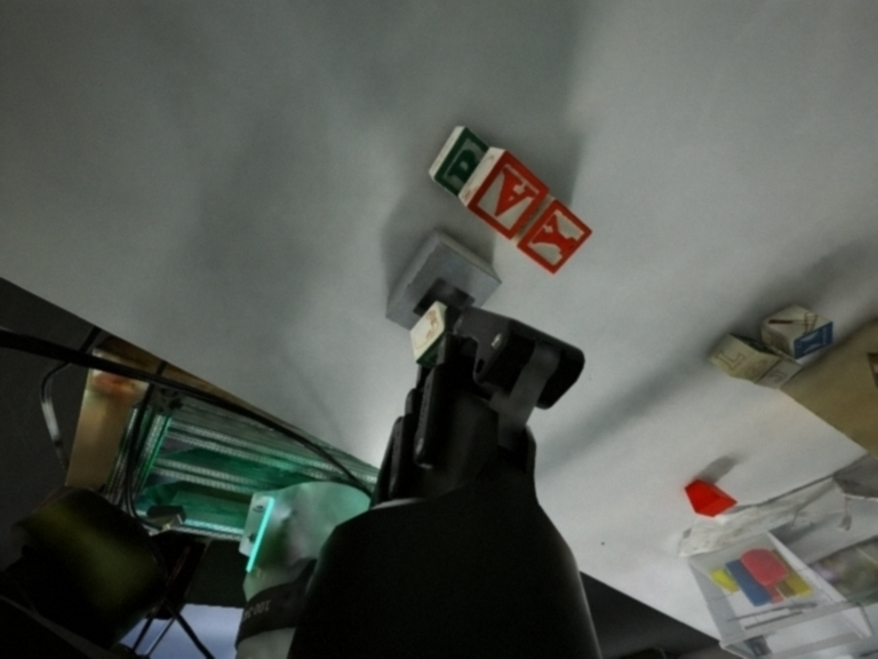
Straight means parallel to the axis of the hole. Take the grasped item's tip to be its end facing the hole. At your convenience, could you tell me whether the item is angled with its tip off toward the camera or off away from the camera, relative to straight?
Toward

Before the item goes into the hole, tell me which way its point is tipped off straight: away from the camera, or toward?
Toward

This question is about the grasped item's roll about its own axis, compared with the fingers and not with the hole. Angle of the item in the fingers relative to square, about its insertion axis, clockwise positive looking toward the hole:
+11°

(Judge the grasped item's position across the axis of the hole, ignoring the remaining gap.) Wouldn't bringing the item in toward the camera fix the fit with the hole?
Yes

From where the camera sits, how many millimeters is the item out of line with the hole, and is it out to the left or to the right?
5.5 mm, to the left

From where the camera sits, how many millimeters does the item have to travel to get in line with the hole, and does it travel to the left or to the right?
5.5 mm, to the right
